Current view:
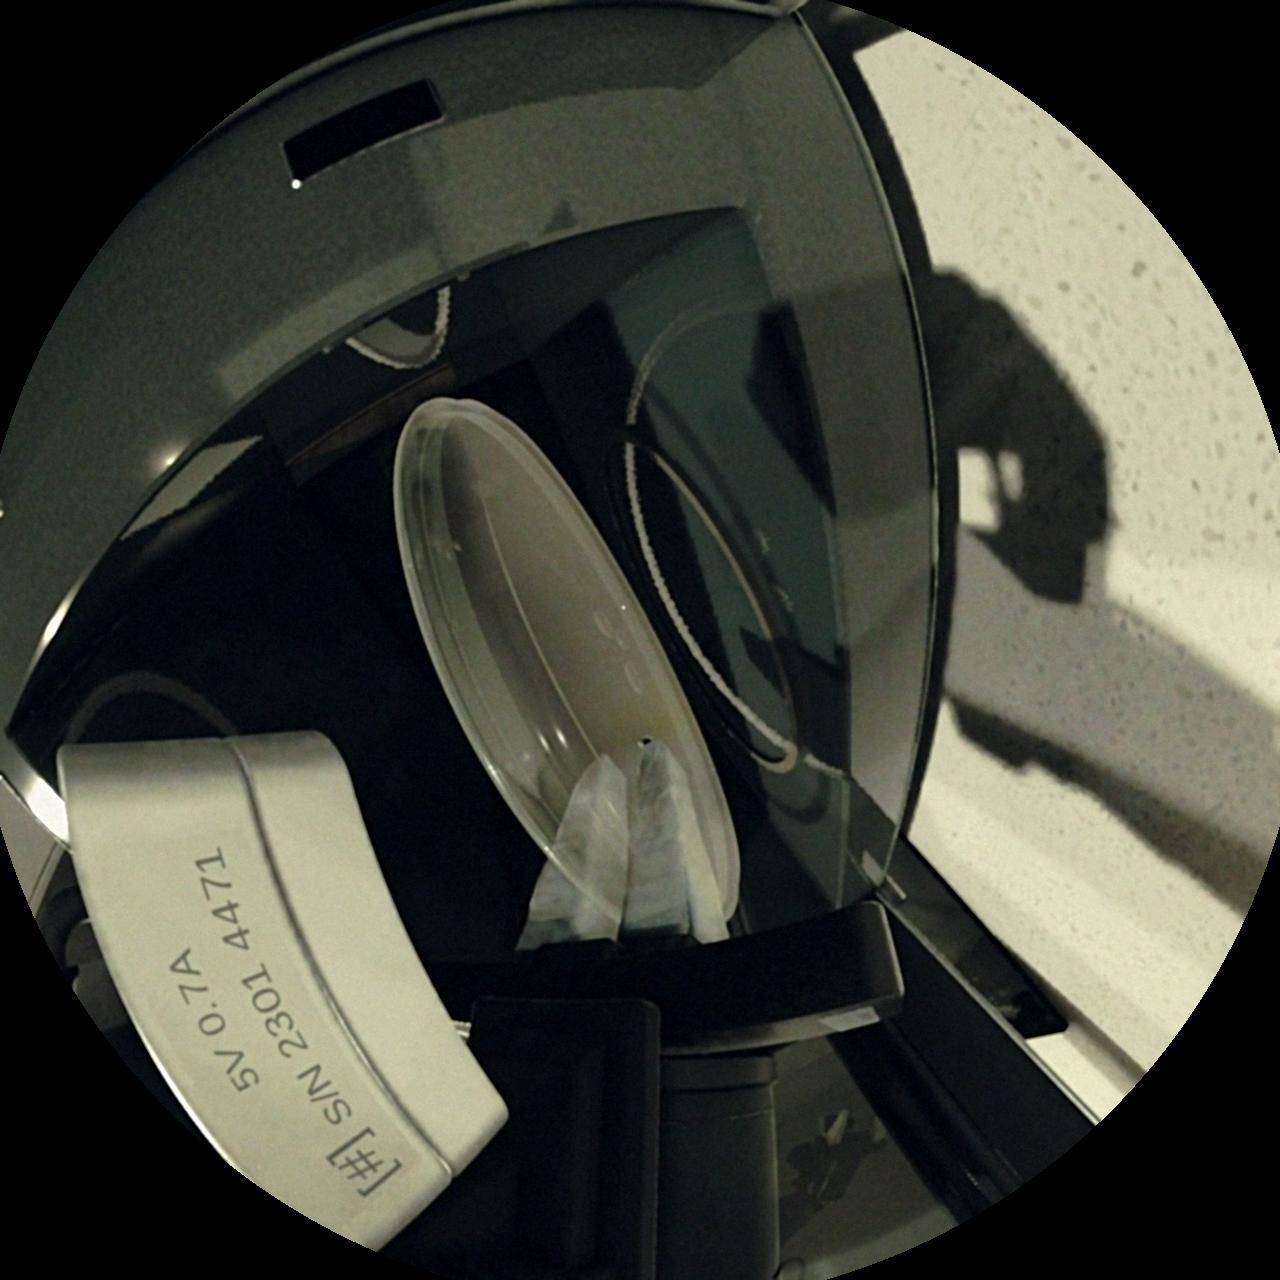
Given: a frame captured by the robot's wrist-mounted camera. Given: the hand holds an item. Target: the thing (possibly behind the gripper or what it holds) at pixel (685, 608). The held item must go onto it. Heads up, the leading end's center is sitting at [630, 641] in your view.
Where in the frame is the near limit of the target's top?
[743, 575]
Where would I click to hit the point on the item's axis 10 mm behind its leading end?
[612, 650]
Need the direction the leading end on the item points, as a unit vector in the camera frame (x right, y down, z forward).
[0.88, -0.45, -0.13]
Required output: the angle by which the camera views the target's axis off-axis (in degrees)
77
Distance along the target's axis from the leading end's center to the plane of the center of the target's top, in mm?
31.7 mm
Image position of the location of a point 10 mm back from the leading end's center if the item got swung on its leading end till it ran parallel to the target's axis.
[612, 650]
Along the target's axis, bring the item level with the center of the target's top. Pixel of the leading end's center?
[686, 611]
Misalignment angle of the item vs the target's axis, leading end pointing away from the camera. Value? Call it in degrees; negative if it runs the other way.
-13
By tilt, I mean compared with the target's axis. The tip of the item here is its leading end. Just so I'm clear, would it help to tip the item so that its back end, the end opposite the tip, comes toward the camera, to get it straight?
Yes
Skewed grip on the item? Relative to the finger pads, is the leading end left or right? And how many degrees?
81 deg right
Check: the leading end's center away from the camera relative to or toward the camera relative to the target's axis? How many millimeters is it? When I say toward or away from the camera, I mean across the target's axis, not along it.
Can't tell exactly from this view: somewhere between 3.0 mm toward and 7.0 mm away. A closer look or another angle would help.
